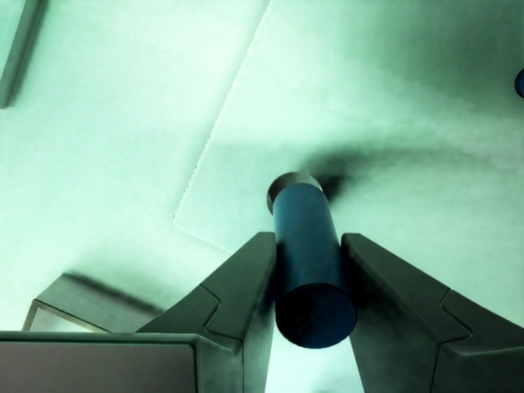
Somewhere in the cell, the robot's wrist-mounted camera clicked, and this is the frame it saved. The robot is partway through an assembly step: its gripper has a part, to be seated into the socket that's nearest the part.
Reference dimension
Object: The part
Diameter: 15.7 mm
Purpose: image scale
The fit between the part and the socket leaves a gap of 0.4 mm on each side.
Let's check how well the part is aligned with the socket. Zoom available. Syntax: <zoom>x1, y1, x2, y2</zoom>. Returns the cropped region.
<zoom>180, 120, 430, 370</zoom>
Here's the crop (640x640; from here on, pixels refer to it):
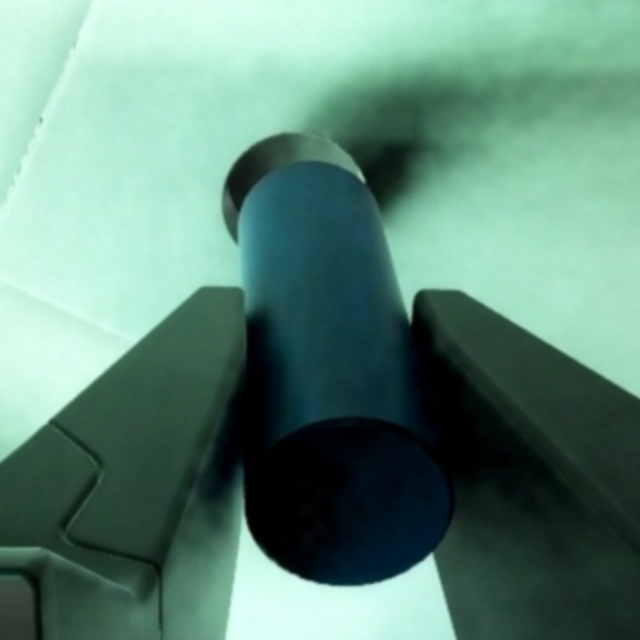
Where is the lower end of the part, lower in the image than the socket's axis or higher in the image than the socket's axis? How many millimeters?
lower, 1 mm
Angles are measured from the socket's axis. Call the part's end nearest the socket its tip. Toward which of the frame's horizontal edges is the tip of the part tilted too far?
Toward the top edge
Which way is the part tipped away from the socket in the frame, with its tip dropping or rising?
rising
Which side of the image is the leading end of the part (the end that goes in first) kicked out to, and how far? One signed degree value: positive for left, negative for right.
2°
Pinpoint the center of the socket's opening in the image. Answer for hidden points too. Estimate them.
(294, 203)
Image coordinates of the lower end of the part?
(308, 224)
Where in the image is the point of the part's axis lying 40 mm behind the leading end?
(339, 437)
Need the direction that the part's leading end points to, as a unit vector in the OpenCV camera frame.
[0.01, -0.41, 0.91]
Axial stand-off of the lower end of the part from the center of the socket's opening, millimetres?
Hard to tell from nearly end-on: probably 0 to 11 mm. A look from the side would help.
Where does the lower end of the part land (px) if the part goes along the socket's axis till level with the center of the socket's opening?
(306, 207)
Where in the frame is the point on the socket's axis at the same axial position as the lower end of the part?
(296, 219)
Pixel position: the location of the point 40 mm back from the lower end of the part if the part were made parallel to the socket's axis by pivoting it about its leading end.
(326, 361)
